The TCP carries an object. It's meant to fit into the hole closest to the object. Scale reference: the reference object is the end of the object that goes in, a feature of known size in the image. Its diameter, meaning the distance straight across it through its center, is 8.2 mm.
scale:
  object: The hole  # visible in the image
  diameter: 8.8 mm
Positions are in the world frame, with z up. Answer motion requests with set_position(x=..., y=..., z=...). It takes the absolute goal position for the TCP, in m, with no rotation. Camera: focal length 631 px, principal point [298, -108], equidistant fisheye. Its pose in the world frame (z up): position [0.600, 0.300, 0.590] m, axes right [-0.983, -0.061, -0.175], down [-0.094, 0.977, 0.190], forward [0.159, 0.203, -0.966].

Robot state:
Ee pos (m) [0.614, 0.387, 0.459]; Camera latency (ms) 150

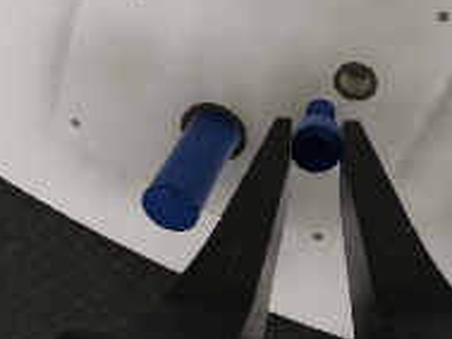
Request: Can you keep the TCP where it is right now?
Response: set_position(x=0.614, y=0.387, z=0.459)

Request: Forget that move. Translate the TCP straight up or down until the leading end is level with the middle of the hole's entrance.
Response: set_position(x=0.614, y=0.387, z=0.450)
